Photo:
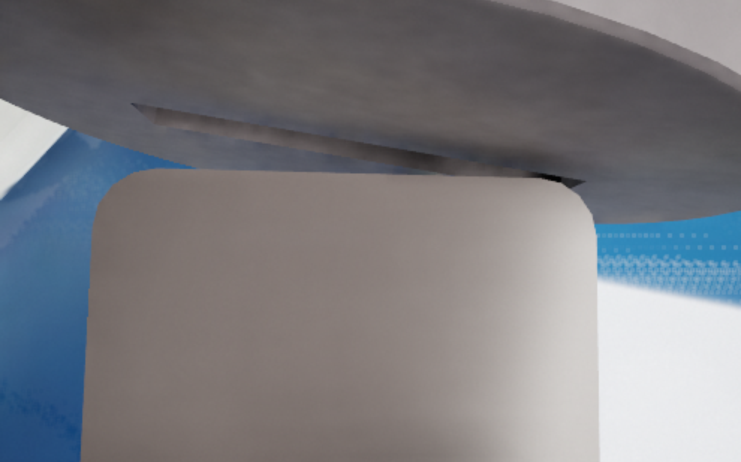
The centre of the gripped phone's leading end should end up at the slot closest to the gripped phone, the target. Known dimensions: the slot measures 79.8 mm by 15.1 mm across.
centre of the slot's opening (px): (360, 151)
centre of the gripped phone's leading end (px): (351, 178)
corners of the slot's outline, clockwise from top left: (129, 102), (587, 181), (559, 193), (153, 124)
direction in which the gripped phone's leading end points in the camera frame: [0.01, -1.00, 0.09]
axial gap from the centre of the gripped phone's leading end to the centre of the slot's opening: 7.8 mm
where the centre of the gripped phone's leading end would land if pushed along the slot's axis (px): (359, 131)
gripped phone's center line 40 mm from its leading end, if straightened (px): (309, 431)

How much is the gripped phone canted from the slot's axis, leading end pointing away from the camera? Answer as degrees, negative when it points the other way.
-1

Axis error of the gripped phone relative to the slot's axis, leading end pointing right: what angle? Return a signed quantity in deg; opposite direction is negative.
-8

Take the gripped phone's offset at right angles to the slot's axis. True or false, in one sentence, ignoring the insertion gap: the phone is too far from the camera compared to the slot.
False, it is not too far from the camera.

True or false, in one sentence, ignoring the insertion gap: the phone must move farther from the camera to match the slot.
True, it must move farther from the camera.

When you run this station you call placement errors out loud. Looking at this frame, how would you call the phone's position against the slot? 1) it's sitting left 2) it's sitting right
1

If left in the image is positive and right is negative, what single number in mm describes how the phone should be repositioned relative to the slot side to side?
-0.8 mm

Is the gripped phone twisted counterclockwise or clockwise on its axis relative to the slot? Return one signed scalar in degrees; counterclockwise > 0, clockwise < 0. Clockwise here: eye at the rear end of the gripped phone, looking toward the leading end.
-1
